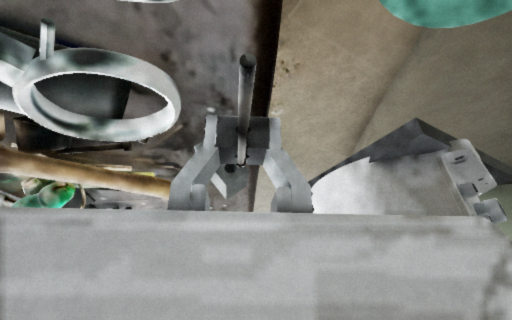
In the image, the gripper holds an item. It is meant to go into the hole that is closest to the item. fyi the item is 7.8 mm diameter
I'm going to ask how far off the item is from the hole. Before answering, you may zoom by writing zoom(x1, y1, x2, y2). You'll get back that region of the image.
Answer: zoom(200, 110, 300, 210)
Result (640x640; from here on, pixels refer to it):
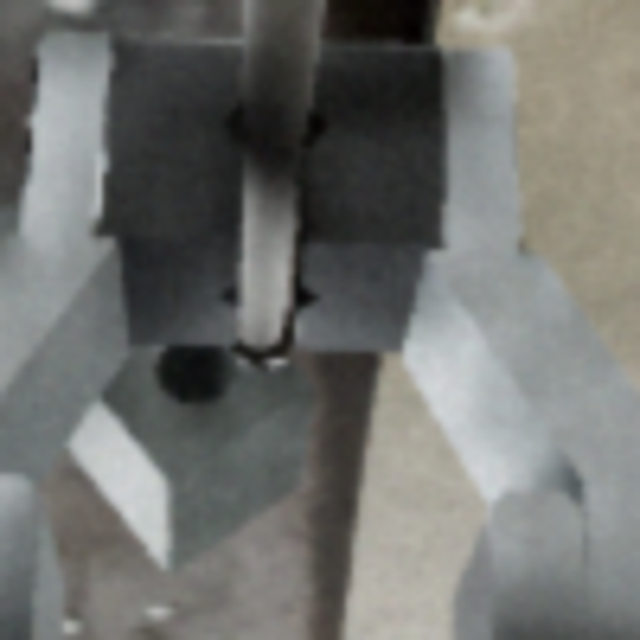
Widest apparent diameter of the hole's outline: 80 px
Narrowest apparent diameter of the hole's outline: 70 px
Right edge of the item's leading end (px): (295, 336)
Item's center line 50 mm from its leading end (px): (268, 216)
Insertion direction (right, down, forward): [-0.07, 0.49, 0.87]
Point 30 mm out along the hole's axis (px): (195, 222)
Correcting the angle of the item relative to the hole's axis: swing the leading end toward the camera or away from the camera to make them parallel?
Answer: Toward
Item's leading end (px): (259, 335)
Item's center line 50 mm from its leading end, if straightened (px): (275, 57)
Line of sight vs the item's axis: 12°
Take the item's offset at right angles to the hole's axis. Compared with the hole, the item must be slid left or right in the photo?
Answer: Left
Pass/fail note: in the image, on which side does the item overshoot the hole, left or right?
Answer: Right
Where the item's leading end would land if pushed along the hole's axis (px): (258, 344)
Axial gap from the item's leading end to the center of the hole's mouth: 2 mm
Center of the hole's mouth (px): (195, 369)
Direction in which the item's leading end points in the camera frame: [-0.07, 0.21, 0.98]
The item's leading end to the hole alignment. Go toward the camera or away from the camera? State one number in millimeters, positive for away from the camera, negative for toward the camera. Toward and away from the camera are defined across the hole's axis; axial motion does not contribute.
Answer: -3
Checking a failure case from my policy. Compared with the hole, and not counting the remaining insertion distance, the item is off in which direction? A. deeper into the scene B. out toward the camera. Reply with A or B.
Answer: A
